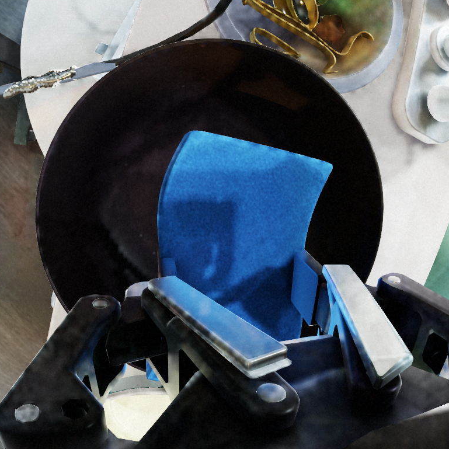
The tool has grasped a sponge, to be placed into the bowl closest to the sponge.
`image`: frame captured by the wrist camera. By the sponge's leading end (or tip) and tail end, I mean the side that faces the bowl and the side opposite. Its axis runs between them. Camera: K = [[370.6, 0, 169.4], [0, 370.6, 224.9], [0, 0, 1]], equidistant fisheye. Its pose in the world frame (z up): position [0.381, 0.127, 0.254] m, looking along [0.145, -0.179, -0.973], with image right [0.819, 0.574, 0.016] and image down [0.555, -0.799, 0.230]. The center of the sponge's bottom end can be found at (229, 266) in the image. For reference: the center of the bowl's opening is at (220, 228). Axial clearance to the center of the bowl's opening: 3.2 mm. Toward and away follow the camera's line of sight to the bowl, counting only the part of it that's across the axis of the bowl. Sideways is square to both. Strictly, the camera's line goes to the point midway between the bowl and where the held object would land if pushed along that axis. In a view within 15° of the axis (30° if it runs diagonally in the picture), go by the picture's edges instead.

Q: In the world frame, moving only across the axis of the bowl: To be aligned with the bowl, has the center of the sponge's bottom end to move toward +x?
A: no
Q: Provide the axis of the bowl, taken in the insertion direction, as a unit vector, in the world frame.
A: [0.00, 0.00, -1.00]
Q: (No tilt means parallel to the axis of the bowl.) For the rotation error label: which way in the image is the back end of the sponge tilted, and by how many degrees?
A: Right, 3°
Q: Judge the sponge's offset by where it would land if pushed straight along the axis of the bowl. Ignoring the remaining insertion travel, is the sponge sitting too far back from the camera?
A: Yes.
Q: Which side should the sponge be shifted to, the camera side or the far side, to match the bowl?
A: The camera side, 17 mm.
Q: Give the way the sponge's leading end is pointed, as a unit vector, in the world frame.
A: [-0.03, -0.05, -1.00]
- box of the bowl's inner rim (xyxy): [40, 42, 380, 379]
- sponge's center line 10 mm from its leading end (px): (234, 273)
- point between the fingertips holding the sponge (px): (227, 262)
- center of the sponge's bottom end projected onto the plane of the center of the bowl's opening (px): (227, 263)
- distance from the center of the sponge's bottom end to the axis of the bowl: 17 mm
